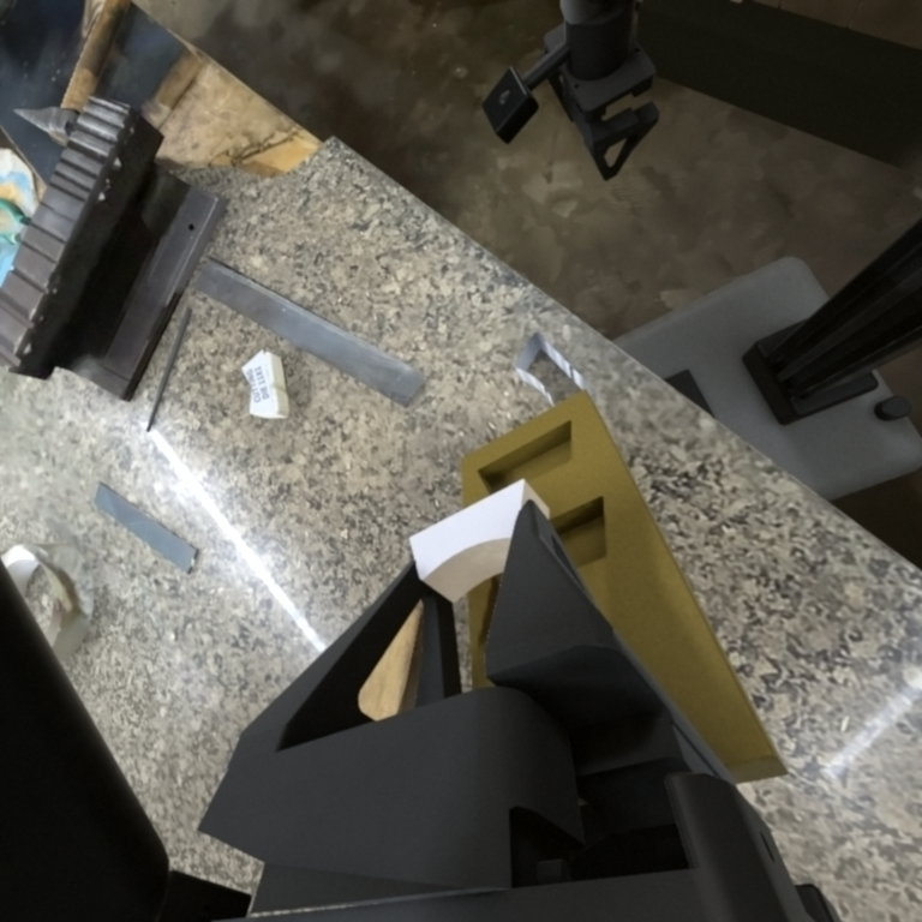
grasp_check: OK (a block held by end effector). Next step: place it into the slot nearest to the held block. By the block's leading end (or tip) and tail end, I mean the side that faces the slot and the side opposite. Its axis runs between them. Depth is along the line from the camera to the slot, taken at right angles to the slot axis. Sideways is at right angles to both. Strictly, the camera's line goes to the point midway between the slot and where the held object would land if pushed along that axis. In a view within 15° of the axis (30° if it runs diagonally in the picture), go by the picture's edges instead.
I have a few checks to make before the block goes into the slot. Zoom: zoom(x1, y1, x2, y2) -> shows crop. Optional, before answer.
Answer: zoom(370, 470, 640, 740)
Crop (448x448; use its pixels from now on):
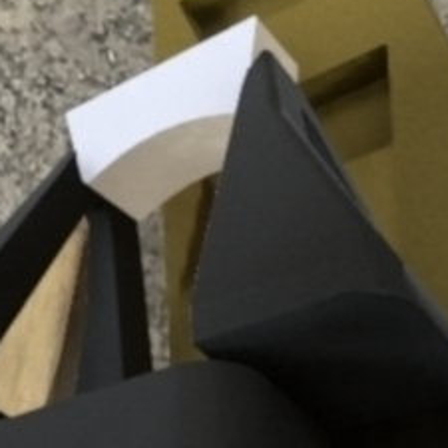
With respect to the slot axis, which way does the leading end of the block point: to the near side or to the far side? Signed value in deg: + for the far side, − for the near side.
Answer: 0
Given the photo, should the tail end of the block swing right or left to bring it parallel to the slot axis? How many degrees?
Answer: right, 1 degree
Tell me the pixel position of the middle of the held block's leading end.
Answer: (206, 149)
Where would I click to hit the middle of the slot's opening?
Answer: (293, 132)
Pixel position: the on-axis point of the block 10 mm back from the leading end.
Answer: (180, 125)
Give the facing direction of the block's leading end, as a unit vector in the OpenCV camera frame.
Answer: [0.58, 0.61, 0.54]
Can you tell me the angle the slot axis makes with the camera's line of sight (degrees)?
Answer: 41 degrees
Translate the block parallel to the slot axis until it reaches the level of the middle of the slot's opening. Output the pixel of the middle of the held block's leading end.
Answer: (242, 183)
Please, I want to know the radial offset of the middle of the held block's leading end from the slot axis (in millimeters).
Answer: 16 mm
